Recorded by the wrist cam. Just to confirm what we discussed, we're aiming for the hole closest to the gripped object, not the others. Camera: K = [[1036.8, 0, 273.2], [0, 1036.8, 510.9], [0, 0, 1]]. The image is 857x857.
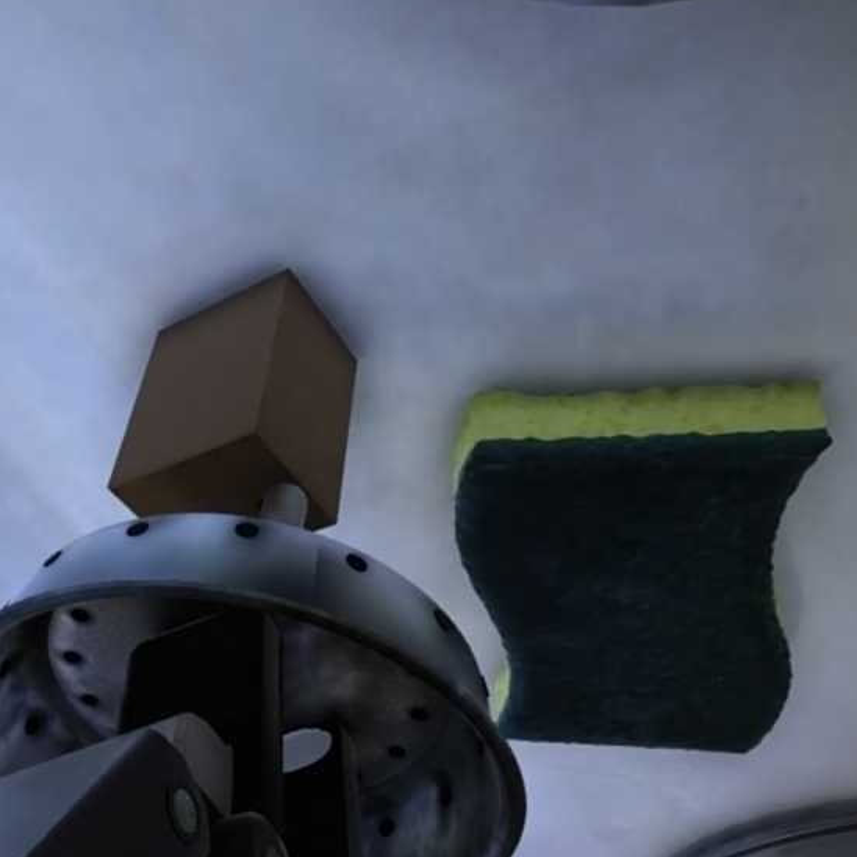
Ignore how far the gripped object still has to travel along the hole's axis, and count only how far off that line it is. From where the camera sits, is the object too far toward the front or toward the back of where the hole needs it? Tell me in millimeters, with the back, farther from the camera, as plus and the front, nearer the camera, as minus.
-8.4 mm

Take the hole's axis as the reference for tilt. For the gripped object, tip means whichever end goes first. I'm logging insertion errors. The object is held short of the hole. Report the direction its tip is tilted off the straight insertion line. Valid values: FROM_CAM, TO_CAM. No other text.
FROM_CAM

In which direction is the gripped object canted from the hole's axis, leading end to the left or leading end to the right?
right

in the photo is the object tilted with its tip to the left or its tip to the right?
right

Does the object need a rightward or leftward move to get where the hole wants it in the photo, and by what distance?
Leftward, 1.1 mm

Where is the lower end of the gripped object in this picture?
[287, 496]

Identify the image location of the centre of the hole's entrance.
[278, 512]

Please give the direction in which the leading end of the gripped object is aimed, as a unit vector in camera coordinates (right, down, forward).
[0.16, -0.67, 0.73]

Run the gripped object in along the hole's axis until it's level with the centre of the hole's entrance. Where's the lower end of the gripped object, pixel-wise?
[289, 483]

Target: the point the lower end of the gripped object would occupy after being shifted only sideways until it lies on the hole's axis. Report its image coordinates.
[275, 525]
